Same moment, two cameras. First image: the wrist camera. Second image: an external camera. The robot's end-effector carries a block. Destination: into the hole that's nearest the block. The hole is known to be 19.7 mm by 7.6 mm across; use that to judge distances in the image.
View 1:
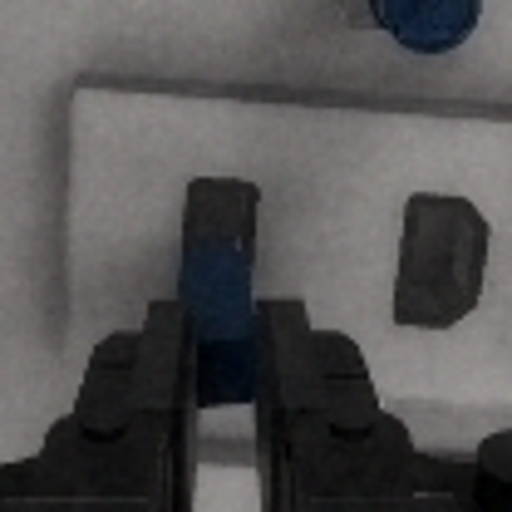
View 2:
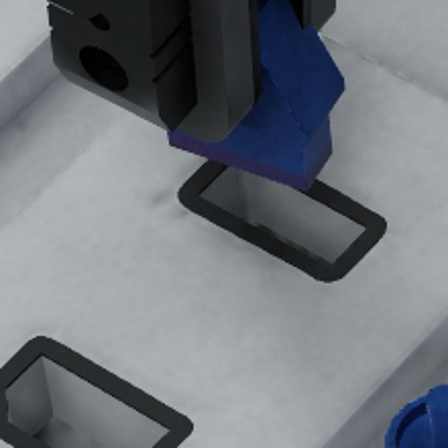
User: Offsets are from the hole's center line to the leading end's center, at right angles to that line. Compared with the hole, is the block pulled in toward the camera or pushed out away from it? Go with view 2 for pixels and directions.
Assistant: Pushed out

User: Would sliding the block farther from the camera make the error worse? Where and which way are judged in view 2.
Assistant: Yes

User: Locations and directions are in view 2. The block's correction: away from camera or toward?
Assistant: Toward the camera.

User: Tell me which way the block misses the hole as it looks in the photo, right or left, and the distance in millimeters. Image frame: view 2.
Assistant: Left, 2.7 millimeters

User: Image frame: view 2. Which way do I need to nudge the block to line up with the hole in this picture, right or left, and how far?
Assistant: Right, 2.7 mm

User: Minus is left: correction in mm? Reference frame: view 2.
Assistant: 2.7 mm

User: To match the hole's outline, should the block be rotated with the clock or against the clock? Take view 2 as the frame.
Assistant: with

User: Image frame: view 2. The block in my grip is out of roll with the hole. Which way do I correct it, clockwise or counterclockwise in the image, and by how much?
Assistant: Clockwise, by 11°.

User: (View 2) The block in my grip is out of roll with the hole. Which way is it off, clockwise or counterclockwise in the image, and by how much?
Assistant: Counterclockwise, by 11°.
